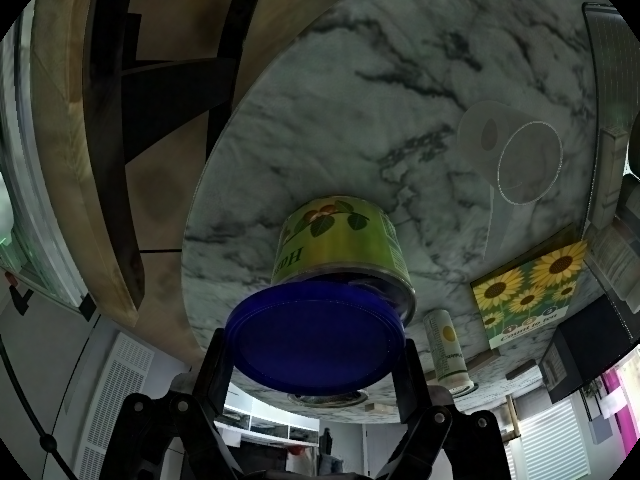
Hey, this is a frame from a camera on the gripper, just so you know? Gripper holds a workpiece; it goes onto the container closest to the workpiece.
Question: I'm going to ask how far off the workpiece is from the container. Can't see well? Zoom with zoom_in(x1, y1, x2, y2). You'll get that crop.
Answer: zoom_in(90, 120, 450, 480)
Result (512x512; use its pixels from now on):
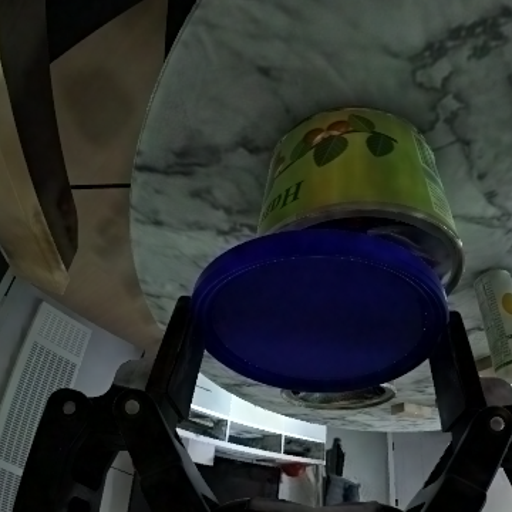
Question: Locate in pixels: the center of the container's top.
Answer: (358, 283)
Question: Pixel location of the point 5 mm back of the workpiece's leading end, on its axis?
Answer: (318, 335)
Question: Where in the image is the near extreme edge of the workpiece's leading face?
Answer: (310, 227)
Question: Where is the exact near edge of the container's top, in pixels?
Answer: (362, 205)
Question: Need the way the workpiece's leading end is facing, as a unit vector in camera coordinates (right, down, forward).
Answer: [0.01, -0.52, 0.85]
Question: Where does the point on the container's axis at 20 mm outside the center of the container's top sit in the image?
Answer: (360, 329)
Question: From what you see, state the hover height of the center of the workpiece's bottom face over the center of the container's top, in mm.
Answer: 20.3
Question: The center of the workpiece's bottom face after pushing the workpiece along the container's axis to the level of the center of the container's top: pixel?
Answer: (319, 275)
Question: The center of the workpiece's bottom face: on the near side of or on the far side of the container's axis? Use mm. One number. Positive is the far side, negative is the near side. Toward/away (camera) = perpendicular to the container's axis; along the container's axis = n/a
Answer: -5.9
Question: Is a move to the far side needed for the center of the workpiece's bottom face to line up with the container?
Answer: Yes
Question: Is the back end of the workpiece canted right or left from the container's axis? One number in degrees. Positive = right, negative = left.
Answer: 1
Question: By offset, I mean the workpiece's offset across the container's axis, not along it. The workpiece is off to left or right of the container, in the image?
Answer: Left
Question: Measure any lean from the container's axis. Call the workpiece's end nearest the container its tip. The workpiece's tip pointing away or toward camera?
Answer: away
